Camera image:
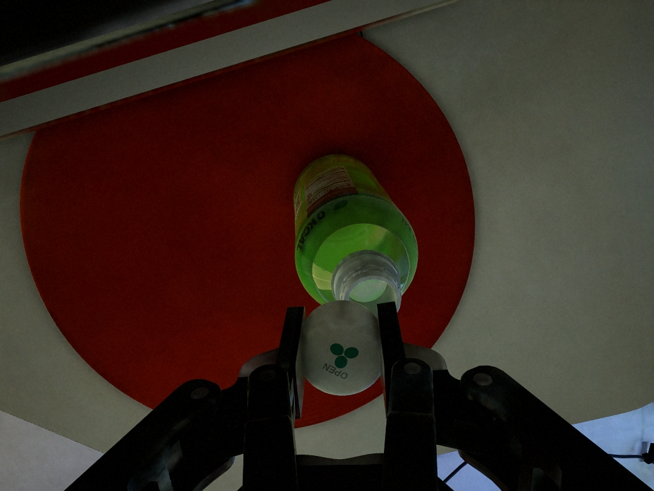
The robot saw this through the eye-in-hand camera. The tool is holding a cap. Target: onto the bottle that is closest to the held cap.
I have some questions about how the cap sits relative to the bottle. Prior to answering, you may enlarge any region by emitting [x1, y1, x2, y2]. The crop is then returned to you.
[180, 210, 430, 460]
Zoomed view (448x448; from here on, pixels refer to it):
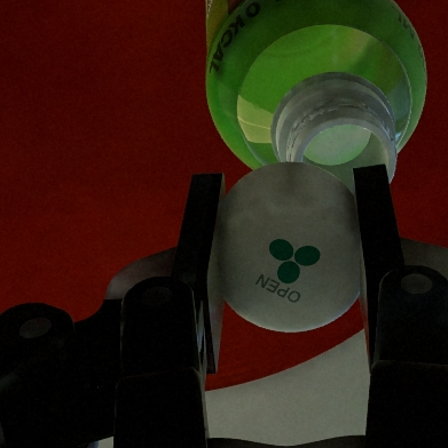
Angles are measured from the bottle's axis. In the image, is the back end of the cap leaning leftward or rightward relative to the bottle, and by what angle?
Leftward, 5°
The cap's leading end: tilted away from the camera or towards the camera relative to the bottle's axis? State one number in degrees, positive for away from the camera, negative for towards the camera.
2
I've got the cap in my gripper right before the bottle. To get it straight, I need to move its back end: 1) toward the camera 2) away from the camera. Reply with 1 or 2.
2
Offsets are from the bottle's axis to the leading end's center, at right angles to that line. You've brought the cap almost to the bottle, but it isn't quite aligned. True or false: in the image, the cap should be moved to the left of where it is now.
False
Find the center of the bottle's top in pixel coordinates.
[344, 165]
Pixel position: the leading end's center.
[289, 224]
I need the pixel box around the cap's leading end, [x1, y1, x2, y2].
[218, 159, 361, 287]
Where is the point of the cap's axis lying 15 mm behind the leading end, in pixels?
[290, 262]
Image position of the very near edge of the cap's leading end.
[272, 160]
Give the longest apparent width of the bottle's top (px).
105 px
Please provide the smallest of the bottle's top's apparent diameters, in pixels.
93 px
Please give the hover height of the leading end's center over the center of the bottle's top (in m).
0.0278 m
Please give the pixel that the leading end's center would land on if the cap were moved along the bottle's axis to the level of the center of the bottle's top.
[279, 167]
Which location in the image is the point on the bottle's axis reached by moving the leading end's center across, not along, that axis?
[364, 222]
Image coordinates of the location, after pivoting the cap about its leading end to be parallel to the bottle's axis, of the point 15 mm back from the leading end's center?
[296, 263]
